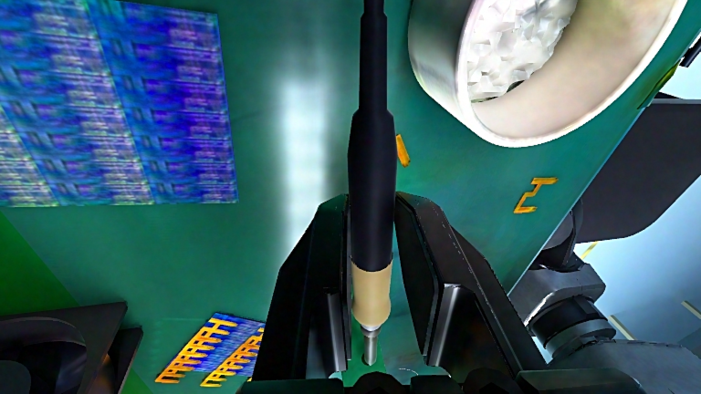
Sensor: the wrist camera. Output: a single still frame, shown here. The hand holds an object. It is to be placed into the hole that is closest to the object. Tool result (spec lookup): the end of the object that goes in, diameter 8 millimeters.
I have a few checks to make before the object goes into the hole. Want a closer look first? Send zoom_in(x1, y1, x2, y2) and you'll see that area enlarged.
zoom_in(320, 294, 420, 394)
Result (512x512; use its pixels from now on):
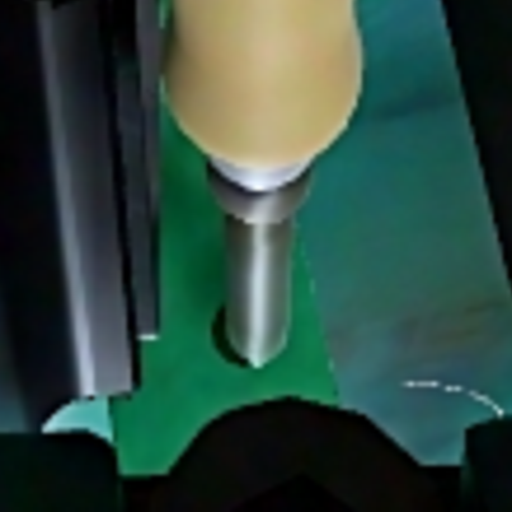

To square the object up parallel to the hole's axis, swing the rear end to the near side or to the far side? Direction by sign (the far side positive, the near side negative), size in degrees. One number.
2

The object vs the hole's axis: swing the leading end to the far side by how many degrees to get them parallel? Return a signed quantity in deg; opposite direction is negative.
-2

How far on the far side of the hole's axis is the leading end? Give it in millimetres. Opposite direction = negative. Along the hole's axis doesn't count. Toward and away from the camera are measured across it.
-5

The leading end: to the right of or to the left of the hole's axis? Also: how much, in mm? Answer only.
right, 2 mm

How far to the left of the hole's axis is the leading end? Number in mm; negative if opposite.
-2

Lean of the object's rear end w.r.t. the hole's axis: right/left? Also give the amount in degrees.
0°
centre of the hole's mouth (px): (243, 331)
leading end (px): (257, 362)
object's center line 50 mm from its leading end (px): (258, 196)
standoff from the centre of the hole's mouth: 2 mm
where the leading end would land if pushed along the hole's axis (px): (257, 367)
